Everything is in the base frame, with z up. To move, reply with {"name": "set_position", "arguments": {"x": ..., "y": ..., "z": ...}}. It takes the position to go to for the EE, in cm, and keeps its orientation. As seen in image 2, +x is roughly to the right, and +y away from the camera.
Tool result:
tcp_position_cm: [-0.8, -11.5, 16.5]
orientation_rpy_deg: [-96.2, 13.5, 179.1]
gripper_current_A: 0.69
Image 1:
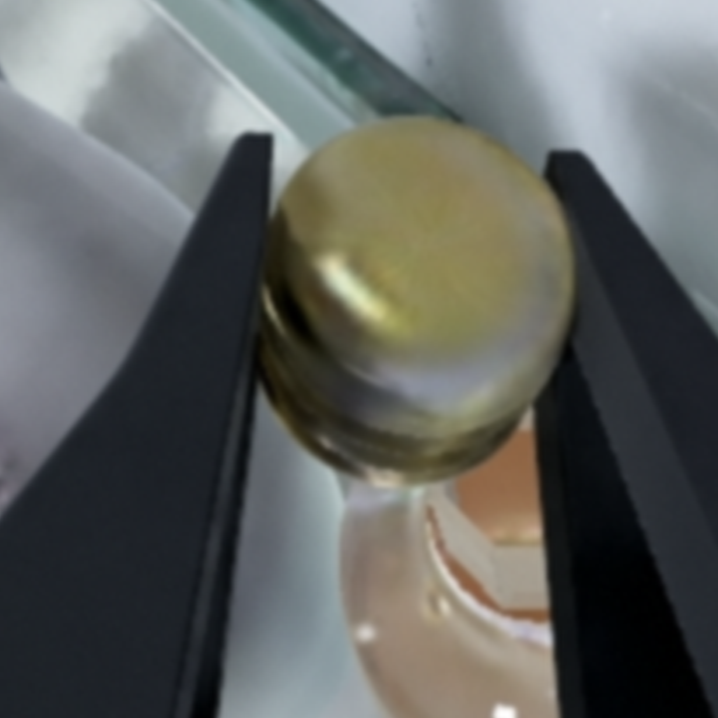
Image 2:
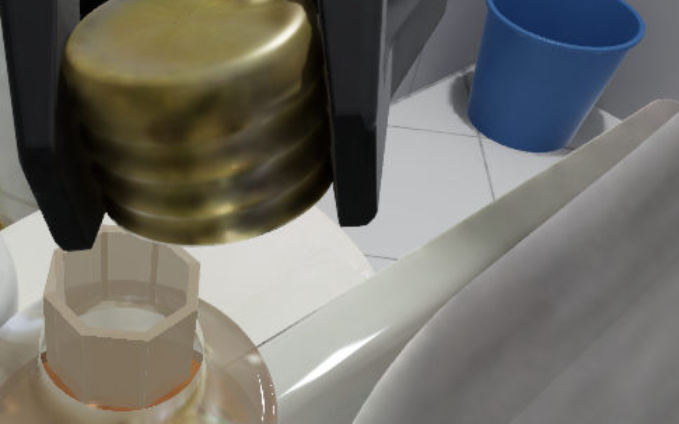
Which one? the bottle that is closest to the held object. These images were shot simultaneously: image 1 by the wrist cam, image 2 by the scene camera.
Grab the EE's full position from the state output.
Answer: [-0.8, -11.5, 16.5]
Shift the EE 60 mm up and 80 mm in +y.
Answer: {"name": "set_position", "arguments": {"x": -0.8, "y": -3.5, "z": 22.5}}
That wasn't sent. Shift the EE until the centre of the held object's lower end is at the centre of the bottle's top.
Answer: {"name": "set_position", "arguments": {"x": -1.8, "y": -11.2, "z": 14.3}}
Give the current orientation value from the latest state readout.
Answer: [-96.2, 13.5, 179.1]
